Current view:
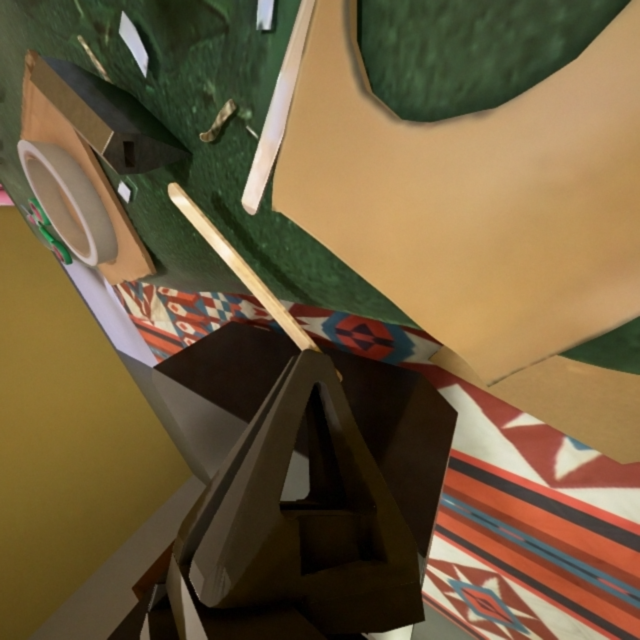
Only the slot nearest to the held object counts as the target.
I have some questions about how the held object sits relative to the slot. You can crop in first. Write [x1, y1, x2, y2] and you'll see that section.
[90, 110, 220, 240]
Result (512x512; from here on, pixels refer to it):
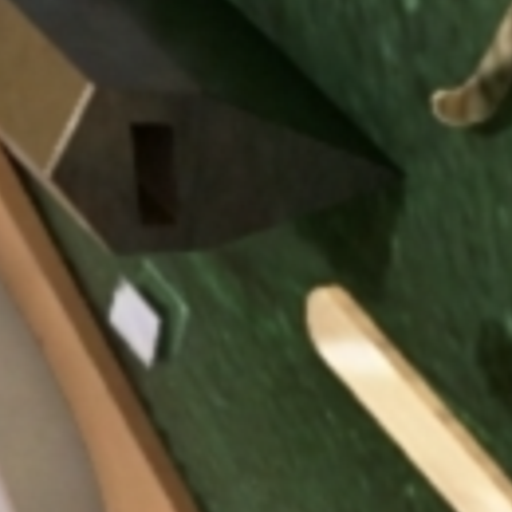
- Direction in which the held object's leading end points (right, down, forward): [-0.64, -0.76, -0.07]
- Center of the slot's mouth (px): [156, 176]
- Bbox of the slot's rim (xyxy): [129, 122, 180, 226]
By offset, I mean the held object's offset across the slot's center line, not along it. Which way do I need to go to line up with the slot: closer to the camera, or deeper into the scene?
Closer to the camera.
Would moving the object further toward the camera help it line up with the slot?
Yes
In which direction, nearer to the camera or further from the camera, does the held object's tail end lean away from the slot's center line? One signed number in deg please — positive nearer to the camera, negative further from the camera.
-9
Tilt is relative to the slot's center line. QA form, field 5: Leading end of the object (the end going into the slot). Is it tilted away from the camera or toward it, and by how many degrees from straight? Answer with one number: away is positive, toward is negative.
-9°
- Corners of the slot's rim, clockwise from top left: [129, 122], [173, 123], [180, 225], [139, 226]
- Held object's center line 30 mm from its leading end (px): [488, 505]
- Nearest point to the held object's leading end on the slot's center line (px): [271, 294]
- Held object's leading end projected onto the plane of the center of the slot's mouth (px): [205, 190]
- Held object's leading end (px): [315, 303]
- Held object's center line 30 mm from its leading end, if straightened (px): [486, 479]
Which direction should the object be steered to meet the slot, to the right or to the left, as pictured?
It should be steered to the left.
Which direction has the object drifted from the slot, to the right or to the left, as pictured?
It has drifted to the right.
